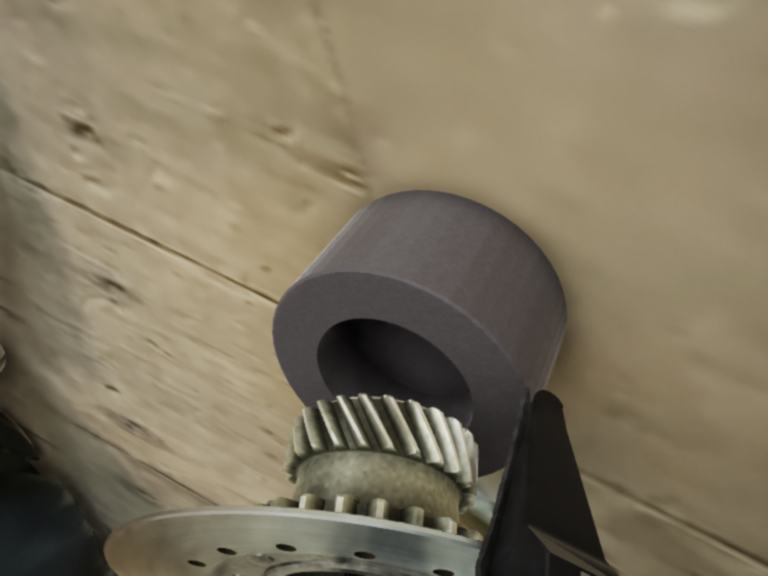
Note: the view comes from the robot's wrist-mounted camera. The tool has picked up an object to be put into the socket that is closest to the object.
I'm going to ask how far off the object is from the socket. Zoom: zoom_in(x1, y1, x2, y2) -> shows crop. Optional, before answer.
zoom_in(180, 166, 590, 576)
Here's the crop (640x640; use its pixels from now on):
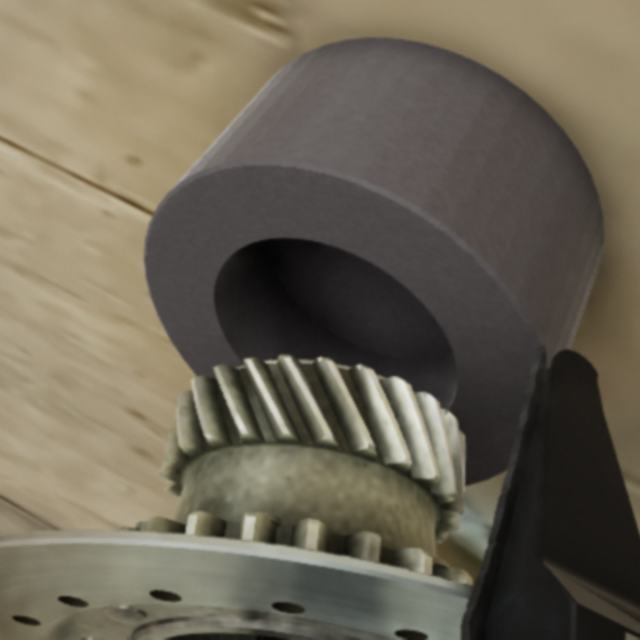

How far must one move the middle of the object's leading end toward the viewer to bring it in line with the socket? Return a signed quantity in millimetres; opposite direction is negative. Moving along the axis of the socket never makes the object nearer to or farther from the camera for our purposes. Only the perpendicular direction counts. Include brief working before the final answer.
Leading end at (321,421), socket at (330,342)
Gap along the axis ≈ 19.0 mm
Pushed straight in, it lands at (365,341)
Its miss has a component of 18.7 px toward the viewer
Scale that way ≈ 3.41 px/mm
Offset = 18.7 / 3.41 = 5.5 mm
So: -5.5

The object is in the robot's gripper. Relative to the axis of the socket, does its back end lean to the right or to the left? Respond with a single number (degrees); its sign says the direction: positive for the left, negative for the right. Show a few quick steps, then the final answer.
Leading end at (321,421)
30 mm back along its center line: (293,609)
If it were straight, that would be at (233,577)
The difference has a component of 68.7 px to the right
At about 7.0 px/mm, that's 68.7 / 7.0 = 9.8 mm
Its back end leans asin(9.8 / 30) = 19° that way, so its leading end points to the left
So: -19

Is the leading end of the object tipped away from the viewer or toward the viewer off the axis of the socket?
Toward

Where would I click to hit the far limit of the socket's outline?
(294,407)

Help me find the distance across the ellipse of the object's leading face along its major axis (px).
281

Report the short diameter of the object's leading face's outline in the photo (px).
130

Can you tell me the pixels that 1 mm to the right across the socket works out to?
5.5

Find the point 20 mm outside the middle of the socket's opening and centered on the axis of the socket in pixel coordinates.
(281,424)
